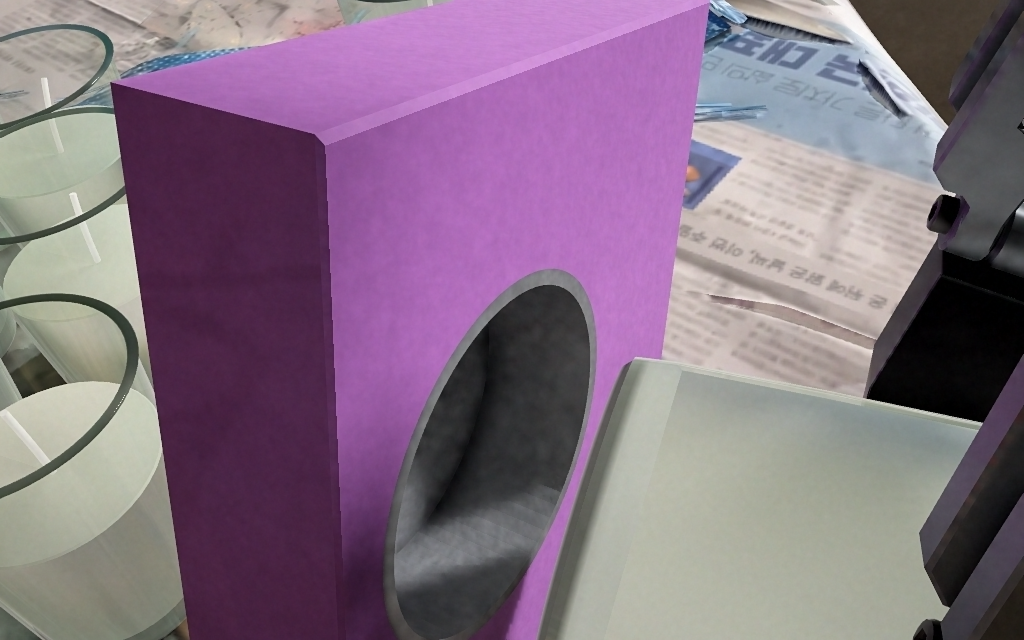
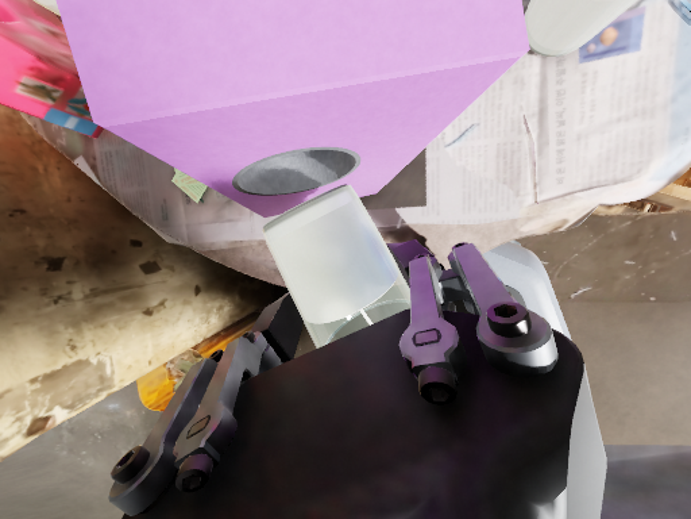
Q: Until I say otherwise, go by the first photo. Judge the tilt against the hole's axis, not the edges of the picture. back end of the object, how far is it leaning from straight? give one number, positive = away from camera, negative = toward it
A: +15°
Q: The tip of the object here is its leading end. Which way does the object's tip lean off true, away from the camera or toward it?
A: Toward
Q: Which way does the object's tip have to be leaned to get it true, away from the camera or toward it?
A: Away
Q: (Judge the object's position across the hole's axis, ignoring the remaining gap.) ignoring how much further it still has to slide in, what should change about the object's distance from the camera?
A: make it closer
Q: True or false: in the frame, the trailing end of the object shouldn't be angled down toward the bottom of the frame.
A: False
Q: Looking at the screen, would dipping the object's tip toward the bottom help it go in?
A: No
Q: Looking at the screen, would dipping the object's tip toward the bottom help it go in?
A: No
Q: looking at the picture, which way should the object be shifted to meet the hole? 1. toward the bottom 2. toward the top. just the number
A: 2
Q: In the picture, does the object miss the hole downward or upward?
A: It misses downward in the picture.
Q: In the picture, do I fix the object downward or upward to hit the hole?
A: Fix it upward in the picture.
